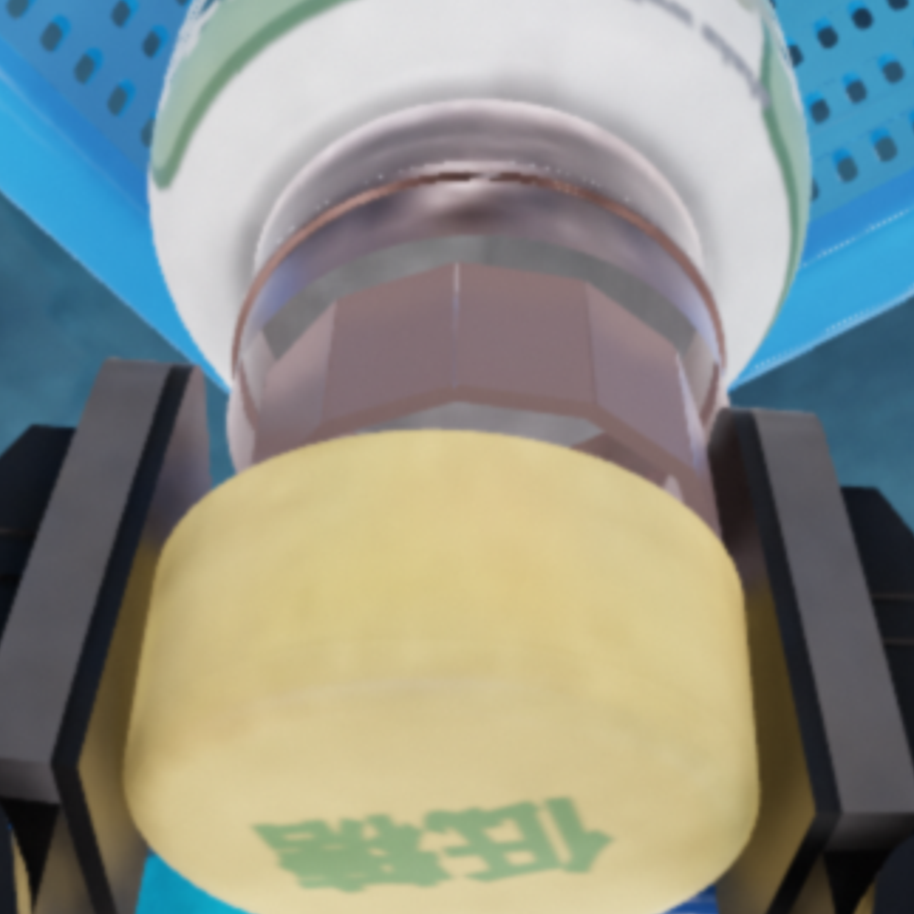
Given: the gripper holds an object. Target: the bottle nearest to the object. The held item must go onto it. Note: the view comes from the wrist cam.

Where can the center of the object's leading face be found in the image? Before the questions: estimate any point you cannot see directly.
(447, 623)
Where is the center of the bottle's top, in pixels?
(479, 571)
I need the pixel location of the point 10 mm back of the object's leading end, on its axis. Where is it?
(442, 751)
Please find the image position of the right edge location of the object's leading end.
(739, 630)
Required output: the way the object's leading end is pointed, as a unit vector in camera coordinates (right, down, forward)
[-0.01, -0.80, 0.59]
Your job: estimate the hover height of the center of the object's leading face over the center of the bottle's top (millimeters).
4.6
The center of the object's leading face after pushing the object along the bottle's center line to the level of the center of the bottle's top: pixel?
(448, 574)
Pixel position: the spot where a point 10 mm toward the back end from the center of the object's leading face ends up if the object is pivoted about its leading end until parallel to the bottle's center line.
(446, 743)
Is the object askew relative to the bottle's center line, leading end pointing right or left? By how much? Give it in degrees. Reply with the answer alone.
1.5 deg right
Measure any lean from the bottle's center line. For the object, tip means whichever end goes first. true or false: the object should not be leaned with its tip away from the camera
false
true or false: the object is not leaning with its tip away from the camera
true
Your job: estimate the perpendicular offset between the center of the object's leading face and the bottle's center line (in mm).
2.2
